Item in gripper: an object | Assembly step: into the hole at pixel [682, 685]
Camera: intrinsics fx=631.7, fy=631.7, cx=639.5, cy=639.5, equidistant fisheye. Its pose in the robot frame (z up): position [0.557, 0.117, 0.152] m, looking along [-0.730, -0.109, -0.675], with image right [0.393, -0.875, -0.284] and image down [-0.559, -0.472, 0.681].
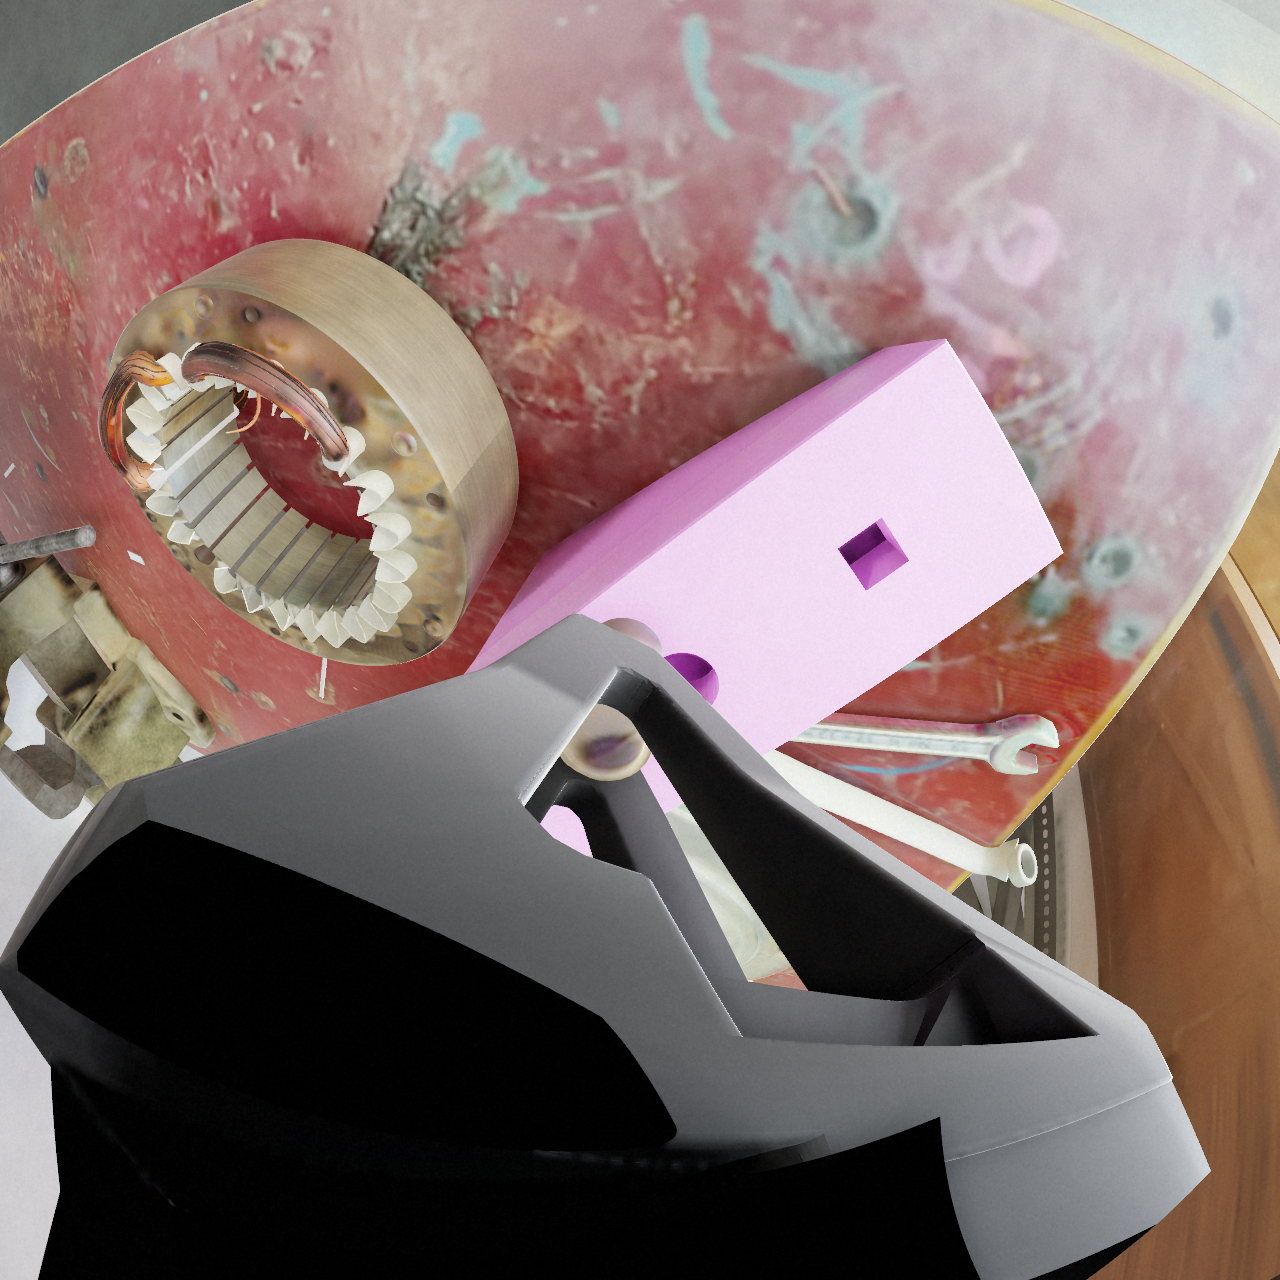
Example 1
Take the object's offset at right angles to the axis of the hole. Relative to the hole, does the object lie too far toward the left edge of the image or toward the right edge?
It lies too far toward the left edge.
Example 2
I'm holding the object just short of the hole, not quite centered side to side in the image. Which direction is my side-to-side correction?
Rightward.
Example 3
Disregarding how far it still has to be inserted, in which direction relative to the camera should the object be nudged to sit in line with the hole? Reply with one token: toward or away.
away
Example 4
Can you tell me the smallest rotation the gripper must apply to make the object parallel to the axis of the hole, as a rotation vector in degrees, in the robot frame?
[-1, 0, 0]
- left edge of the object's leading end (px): [585, 647]
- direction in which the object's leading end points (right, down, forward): [0.08, -0.40, 0.91]
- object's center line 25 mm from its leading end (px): [604, 732]
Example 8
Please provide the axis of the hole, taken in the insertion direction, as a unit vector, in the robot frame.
[-0.41, 0.00, -0.91]
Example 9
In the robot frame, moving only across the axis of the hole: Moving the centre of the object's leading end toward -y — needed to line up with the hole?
yes
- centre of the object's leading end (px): [623, 653]
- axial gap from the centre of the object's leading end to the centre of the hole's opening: 16.0 mm
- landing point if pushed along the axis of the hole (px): [634, 619]
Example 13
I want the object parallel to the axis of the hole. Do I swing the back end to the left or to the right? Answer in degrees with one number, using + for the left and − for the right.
1
